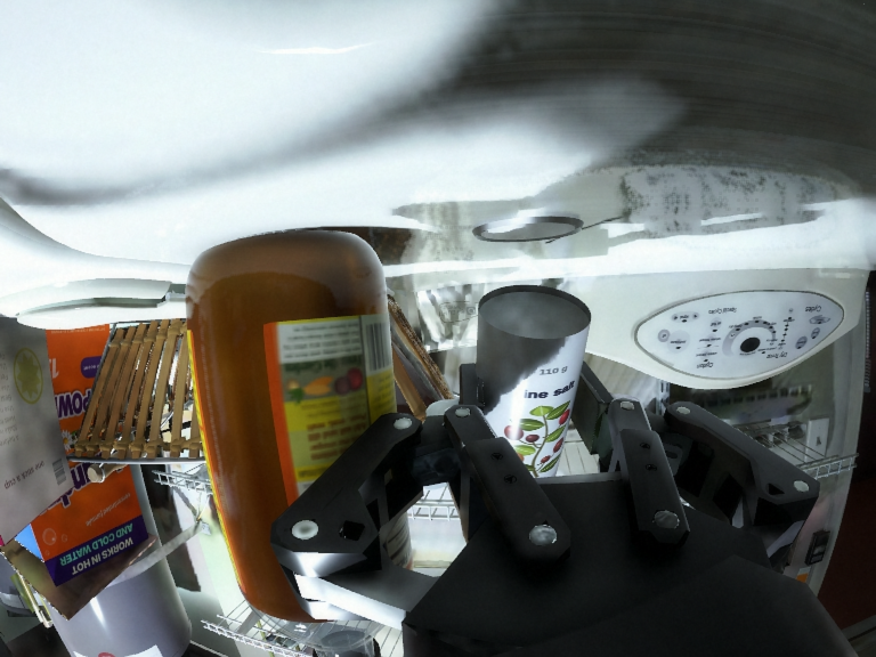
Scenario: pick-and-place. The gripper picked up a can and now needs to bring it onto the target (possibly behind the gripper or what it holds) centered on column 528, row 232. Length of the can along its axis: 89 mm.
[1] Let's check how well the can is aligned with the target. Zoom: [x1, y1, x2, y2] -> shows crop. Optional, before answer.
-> [396, 100, 876, 580]
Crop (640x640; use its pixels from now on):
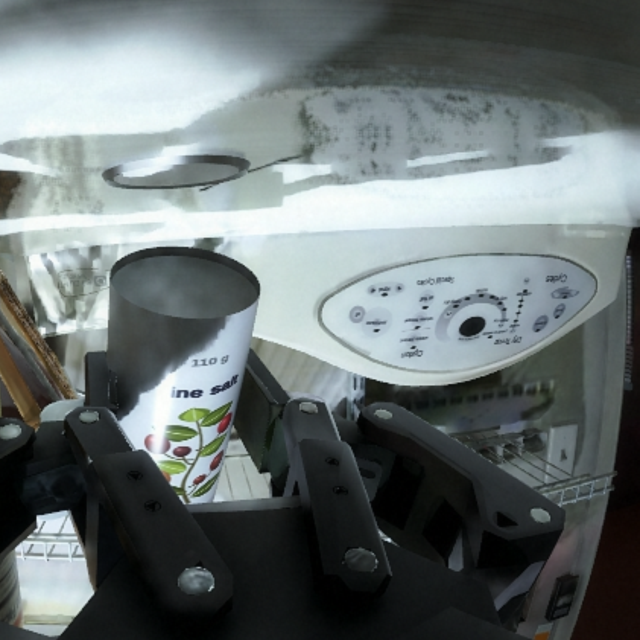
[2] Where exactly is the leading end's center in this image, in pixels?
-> (185, 278)
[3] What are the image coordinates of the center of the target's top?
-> (176, 176)
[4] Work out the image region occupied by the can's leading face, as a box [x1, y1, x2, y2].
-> [109, 246, 260, 318]
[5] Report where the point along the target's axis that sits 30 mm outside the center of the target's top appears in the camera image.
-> (184, 289)
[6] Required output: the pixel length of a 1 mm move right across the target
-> 3.7
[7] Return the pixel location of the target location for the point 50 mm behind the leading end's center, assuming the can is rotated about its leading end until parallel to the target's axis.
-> (192, 460)
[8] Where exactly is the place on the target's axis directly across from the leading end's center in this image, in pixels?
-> (184, 278)
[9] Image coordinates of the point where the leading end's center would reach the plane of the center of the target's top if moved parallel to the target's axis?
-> (178, 176)
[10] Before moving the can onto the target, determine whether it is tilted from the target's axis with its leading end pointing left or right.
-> right
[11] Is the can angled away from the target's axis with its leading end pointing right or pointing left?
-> right
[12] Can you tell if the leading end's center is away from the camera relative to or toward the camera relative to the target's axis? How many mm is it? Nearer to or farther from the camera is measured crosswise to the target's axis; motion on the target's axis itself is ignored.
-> Hard to tell from this view: somewhere between 8.0 mm toward and 3.0 mm away. I'd look again from closer, or from another side.
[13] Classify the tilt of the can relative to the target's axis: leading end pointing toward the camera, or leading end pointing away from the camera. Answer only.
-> toward
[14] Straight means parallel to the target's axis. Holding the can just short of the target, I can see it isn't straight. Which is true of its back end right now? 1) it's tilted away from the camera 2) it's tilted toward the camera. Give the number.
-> 1
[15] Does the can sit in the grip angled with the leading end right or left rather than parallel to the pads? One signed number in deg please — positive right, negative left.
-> 0.2
